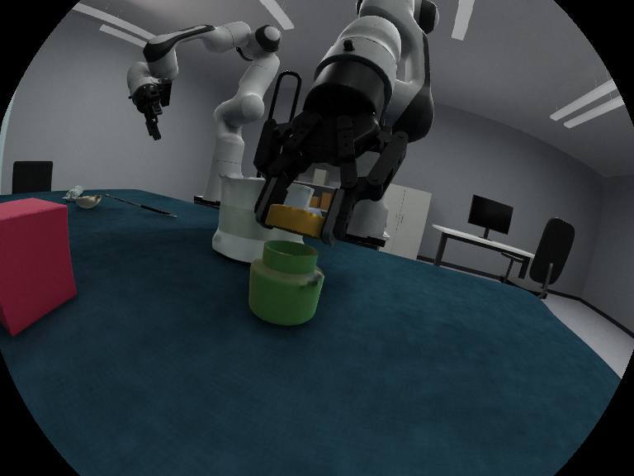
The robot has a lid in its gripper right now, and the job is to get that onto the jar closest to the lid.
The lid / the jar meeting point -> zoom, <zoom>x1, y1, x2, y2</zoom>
<zoom>230, 170, 350, 290</zoom>
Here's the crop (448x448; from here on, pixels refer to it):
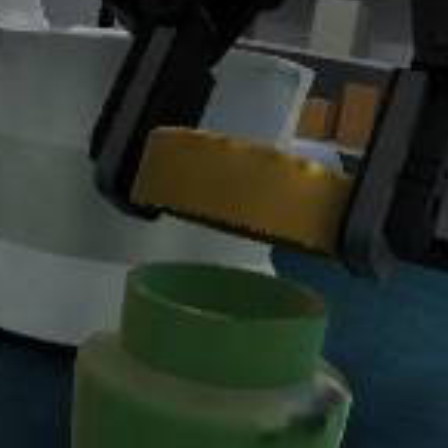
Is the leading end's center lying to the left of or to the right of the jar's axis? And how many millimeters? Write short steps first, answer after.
Leading end at (241, 232), jar at (228, 289)
Gap along the axis ≈ 12.1 mm
Pushed straight on, it lands at (232, 289)
Its miss has a component of 3.9 px right
Scale that way ≈ 4.9 px/mm
Offset = 3.9 / 4.9 = 0.8 mm
So: 0.8 mm right
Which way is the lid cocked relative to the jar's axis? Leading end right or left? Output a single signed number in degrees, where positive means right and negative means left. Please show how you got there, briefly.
Leading end at (241, 232)
10 mm back along its center line: (255, 184)
If it were straight, that would be at (250, 183)
The difference has a component of 5.1 px right
At about 4.98 px/mm, that's 5.1 / 4.98 = 1.0 mm
Its back end leans asin(1.0 / 10) = 6° that way, so its leading end points left
So: -6
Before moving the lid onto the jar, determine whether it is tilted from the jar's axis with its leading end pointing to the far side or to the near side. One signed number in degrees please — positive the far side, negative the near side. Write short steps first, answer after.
If it were straight, the lid would be seen about 79° from end-on
It's seen about 93° from end-on
Its back end leans 93 - 79 = 14° to the far side, so its leading end points to the near side
So: -14
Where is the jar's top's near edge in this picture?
(223, 319)
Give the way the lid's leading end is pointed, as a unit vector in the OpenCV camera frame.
[-0.26, 0.96, -0.05]
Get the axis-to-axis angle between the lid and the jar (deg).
15
